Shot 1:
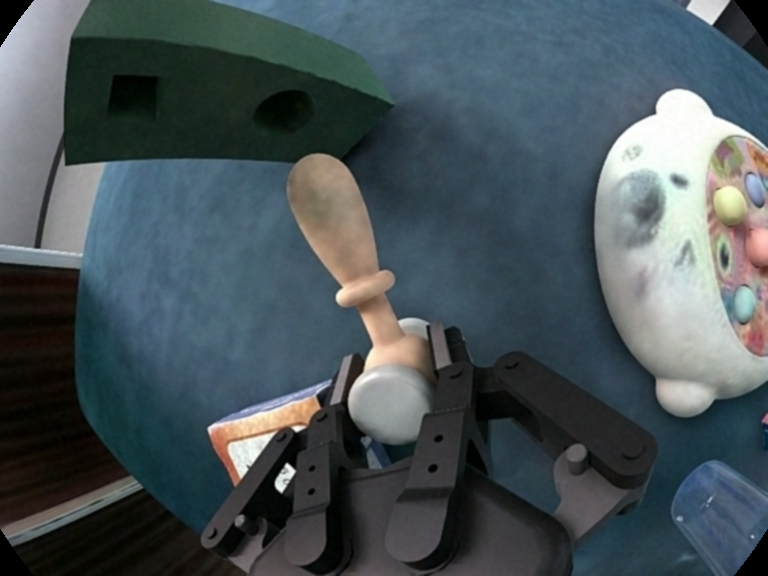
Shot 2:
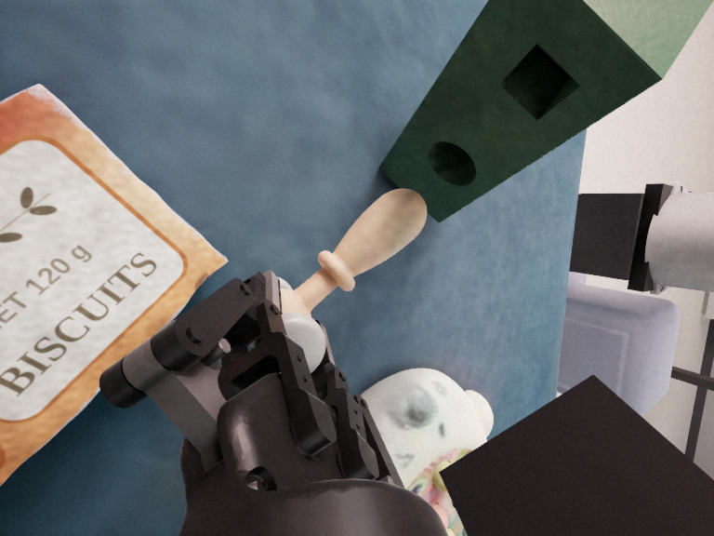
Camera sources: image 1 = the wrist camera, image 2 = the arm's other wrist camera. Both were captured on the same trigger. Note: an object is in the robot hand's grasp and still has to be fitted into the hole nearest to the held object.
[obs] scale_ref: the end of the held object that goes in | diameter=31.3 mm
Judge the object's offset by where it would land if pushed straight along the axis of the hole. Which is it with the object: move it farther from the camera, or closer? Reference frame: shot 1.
Move it closer to the camera, 4.2 mm.
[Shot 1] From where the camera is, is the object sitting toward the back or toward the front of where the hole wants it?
back
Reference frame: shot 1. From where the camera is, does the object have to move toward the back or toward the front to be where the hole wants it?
front
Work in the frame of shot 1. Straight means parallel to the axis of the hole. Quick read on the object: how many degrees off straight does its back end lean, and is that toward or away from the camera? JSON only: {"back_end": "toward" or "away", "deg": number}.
{"back_end": "away", "deg": 12}
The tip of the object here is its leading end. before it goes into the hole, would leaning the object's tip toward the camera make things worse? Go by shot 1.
yes
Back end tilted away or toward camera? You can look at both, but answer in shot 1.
away
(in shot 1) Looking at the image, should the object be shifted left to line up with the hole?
Yes
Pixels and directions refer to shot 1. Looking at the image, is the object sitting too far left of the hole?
No
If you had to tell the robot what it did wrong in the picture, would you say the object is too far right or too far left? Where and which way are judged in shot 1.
I'd say it's too far right.
